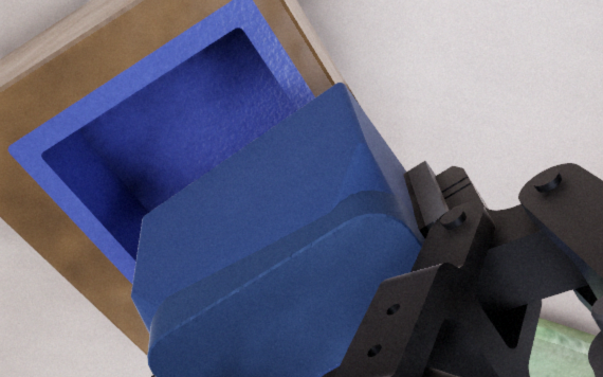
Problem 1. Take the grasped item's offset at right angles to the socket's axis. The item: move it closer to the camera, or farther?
Closer
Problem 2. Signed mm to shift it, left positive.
26 mm
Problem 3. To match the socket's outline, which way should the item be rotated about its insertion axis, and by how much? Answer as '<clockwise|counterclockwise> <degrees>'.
clockwise 4
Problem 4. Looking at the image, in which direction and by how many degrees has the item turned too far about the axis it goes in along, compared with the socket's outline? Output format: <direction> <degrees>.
counterclockwise 4
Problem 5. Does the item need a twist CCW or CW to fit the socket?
It needs a 4° twist CW.
